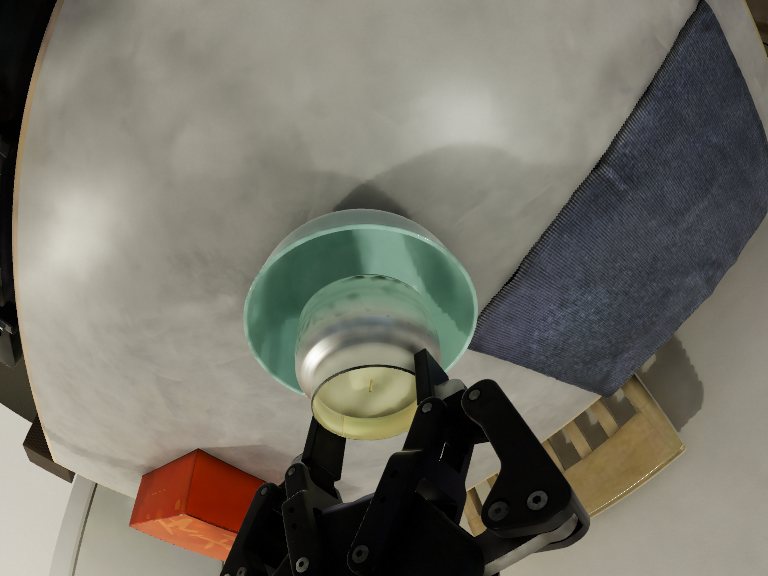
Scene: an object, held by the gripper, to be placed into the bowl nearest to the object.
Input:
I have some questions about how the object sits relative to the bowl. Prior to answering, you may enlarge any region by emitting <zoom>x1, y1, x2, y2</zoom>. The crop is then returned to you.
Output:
<zoom>140, 116, 600, 576</zoom>
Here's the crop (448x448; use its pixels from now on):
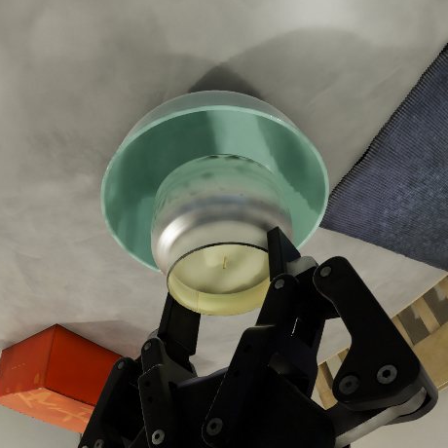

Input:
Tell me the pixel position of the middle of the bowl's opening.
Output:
[216, 212]

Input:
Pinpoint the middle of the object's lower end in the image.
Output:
[219, 207]

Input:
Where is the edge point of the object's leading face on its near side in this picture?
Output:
[214, 152]

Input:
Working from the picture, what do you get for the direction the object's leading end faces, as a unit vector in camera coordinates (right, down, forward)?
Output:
[-0.09, -0.54, 0.83]

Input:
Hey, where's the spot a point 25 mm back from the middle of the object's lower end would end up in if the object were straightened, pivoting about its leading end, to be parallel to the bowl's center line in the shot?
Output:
[222, 236]

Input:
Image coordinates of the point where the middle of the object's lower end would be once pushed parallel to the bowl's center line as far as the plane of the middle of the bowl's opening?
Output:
[219, 202]

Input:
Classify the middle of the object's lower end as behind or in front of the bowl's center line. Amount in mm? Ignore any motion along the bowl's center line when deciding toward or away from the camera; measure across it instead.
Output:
8.1 mm in front

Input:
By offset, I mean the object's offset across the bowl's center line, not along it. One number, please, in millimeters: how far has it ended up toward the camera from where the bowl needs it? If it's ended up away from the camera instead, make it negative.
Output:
+8.1 mm

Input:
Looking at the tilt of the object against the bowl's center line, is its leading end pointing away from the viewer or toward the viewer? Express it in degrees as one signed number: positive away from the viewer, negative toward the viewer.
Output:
2.2

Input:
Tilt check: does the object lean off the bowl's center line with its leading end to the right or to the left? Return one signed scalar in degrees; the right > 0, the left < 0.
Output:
0.9
